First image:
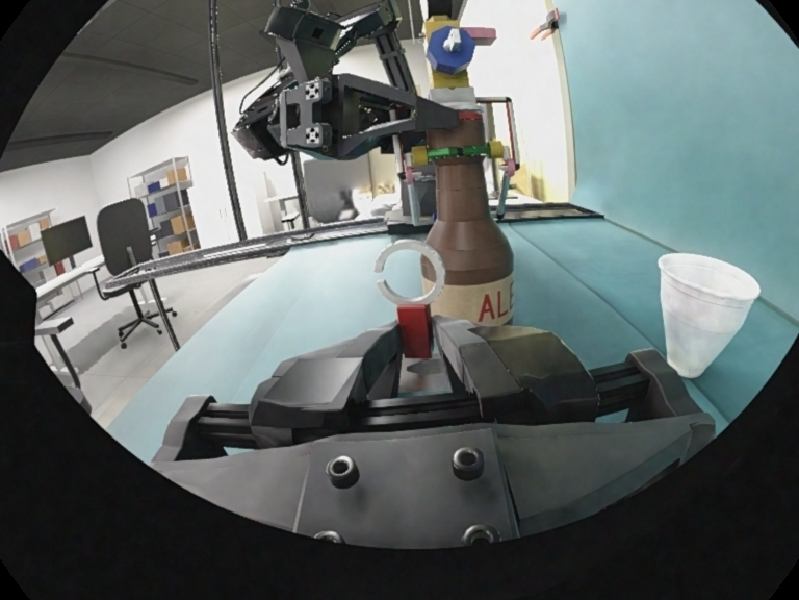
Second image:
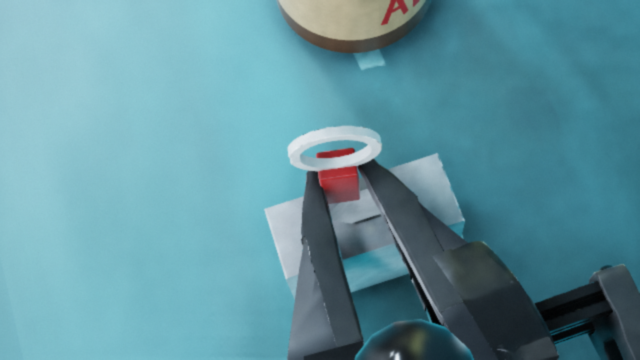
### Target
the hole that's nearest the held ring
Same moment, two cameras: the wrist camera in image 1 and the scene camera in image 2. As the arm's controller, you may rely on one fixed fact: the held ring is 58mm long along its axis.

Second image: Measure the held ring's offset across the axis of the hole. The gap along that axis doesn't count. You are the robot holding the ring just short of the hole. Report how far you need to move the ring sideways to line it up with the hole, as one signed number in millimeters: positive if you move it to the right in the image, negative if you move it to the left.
+9 mm

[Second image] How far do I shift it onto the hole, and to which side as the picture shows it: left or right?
9 mm to the right

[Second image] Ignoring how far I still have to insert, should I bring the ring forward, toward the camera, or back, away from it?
I should bring it forward.

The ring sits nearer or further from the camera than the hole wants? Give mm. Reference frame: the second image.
Further, 6 mm.

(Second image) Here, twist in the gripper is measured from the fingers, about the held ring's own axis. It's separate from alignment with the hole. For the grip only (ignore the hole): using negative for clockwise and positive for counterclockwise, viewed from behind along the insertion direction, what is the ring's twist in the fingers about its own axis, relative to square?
-12°

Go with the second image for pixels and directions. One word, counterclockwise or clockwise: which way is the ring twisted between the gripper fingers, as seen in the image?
clockwise

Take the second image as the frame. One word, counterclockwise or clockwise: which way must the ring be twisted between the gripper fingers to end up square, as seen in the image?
counterclockwise

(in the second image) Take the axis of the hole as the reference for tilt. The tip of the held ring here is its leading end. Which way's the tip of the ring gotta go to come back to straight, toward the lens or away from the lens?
Toward

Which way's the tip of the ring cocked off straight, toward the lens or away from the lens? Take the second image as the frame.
Away

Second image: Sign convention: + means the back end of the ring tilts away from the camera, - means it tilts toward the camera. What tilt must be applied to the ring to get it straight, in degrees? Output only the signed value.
+2
